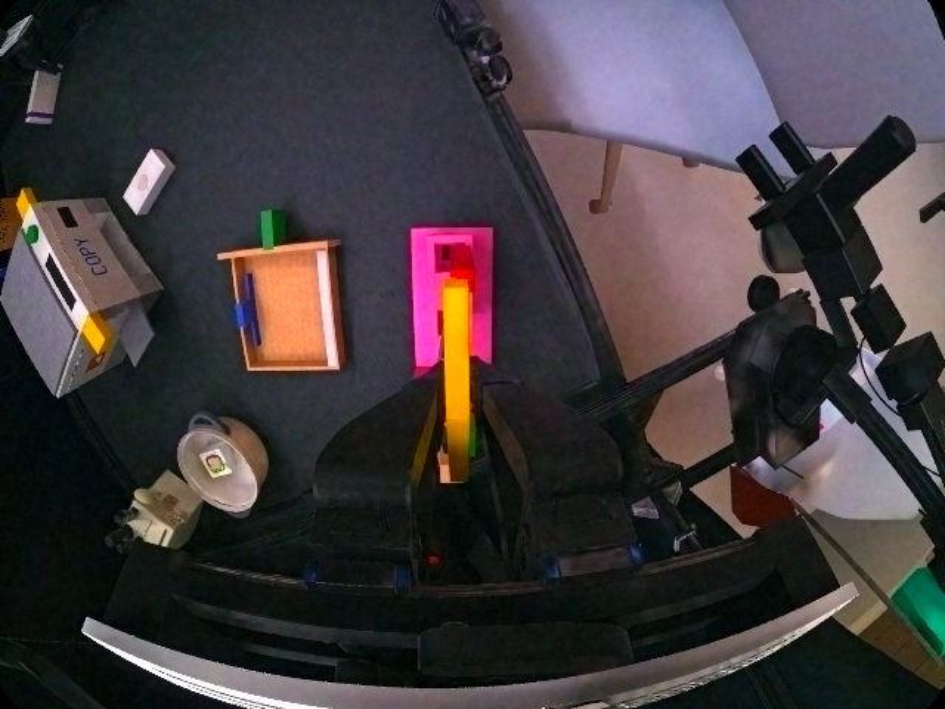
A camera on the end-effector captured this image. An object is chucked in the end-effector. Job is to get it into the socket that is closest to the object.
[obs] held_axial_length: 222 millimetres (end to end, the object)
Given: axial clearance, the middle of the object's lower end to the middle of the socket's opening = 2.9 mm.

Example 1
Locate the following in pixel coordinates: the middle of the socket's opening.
[449, 257]
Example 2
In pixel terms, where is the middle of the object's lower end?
[460, 255]
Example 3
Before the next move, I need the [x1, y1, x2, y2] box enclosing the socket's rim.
[434, 243, 464, 272]
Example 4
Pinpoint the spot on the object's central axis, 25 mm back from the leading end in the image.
[461, 264]
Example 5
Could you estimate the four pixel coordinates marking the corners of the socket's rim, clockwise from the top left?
[434, 243], [464, 243], [464, 272], [435, 272]
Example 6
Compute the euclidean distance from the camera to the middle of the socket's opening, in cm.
30.0 cm
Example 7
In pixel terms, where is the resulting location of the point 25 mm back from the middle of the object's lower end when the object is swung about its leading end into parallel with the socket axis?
[460, 258]
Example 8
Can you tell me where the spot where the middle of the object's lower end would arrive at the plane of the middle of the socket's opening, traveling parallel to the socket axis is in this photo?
[460, 255]
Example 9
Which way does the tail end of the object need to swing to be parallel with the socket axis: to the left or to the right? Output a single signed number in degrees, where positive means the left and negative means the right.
1
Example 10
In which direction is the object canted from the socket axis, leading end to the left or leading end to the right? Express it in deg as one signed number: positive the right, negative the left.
-1
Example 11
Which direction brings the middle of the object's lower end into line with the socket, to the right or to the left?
Left
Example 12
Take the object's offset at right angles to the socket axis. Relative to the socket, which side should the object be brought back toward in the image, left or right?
Left
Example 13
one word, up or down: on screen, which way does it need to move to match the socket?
down
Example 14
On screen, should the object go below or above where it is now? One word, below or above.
below
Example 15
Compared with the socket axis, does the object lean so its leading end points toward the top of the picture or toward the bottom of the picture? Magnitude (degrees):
11 degrees up
